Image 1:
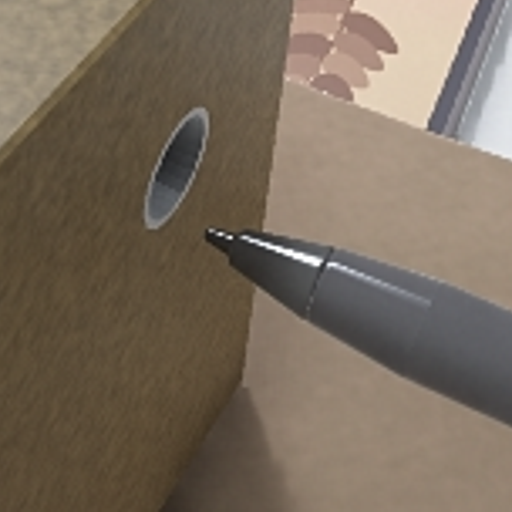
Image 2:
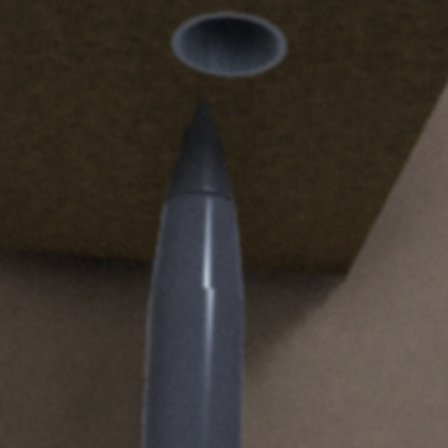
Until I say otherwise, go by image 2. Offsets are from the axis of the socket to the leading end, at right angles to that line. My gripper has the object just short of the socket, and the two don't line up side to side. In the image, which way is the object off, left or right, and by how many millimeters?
Left, 2.4 mm

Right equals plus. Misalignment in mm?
-2.4 mm

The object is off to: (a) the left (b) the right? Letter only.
a

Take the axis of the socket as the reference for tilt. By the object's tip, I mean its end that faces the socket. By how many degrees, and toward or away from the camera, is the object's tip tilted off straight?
2.6 degrees, toward the camera.

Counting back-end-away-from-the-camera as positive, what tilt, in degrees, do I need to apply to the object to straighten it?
-2.6 degrees

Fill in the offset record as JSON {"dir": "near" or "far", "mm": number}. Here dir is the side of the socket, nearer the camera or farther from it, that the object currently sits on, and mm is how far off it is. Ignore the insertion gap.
{"dir": "far", "mm": 4.0}

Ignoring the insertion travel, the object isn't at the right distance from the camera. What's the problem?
It's too far from the camera.

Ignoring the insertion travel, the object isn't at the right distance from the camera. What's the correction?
Bring it closer to the camera.
